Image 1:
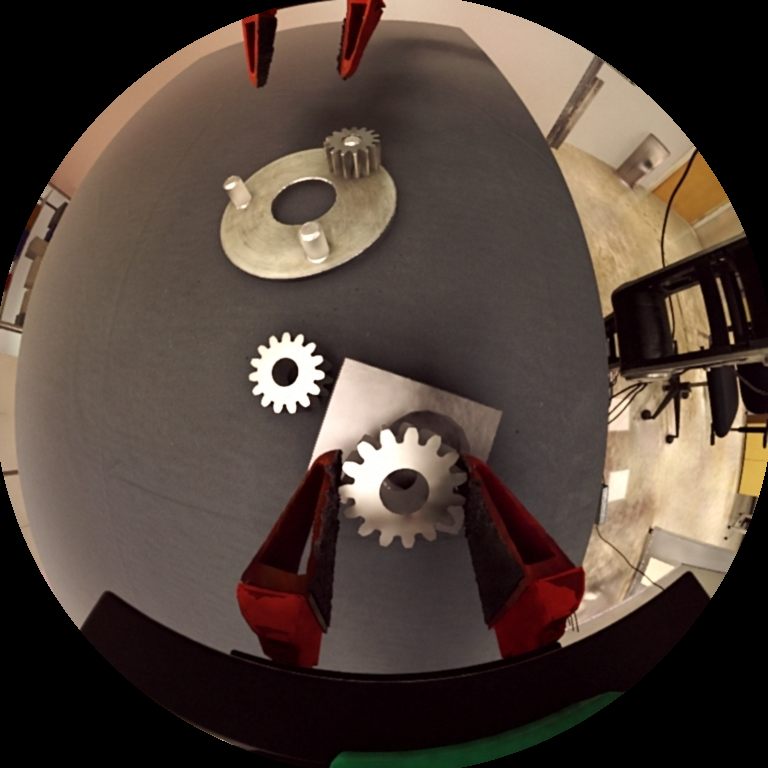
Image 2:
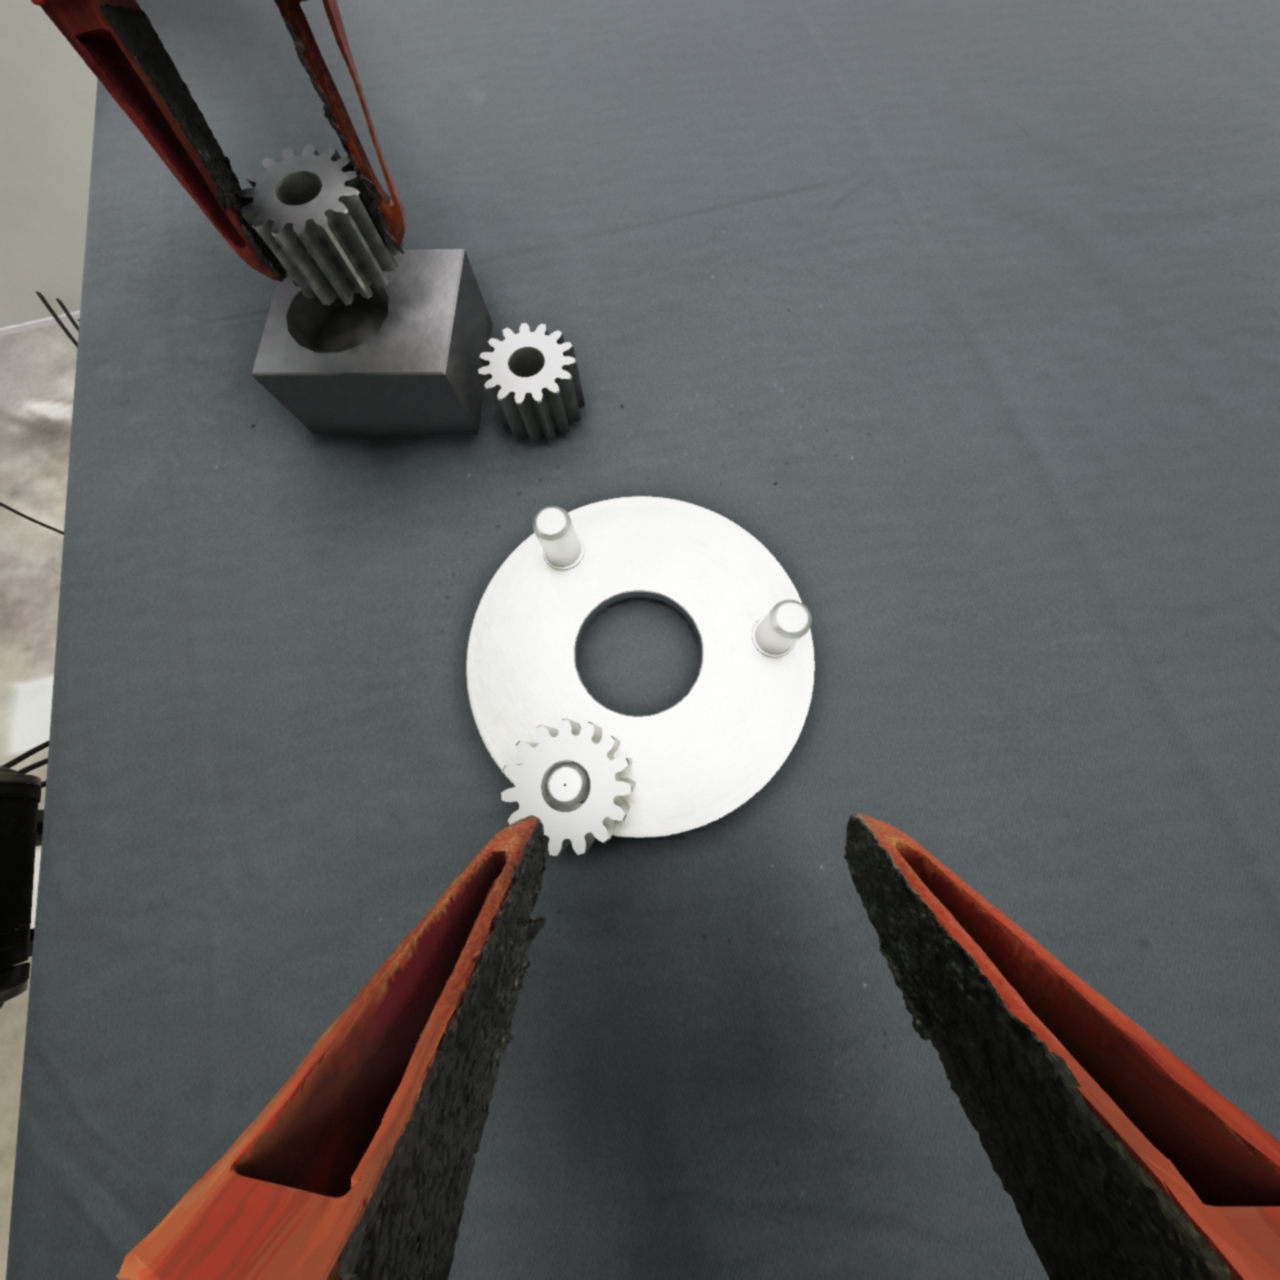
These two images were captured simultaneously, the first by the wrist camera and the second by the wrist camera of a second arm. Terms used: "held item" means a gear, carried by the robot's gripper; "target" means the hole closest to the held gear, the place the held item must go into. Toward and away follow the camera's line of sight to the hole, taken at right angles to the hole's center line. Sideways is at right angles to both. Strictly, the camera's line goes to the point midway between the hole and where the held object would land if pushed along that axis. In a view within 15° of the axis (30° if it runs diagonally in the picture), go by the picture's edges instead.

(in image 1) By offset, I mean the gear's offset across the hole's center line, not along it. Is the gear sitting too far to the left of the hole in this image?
Yes

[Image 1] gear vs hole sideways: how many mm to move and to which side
12.9 mm, right

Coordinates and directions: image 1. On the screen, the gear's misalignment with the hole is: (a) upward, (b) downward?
(b) downward

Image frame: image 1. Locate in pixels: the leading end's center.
[398, 473]

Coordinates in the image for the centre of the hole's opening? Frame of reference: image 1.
[425, 457]

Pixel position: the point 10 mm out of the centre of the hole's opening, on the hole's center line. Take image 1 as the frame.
[428, 461]

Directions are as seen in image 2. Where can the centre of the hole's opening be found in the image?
[337, 310]

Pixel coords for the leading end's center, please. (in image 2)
[346, 264]

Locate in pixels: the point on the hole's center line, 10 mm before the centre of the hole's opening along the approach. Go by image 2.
[321, 287]

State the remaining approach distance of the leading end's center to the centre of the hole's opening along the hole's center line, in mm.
12.8 mm

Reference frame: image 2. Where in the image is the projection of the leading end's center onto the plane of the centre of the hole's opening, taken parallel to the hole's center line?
[366, 295]

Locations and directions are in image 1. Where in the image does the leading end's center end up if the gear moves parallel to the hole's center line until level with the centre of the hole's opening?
[396, 466]

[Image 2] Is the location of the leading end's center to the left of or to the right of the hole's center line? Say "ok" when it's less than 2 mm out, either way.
right

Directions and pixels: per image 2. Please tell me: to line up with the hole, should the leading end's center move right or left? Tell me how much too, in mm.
left, 13.5 mm
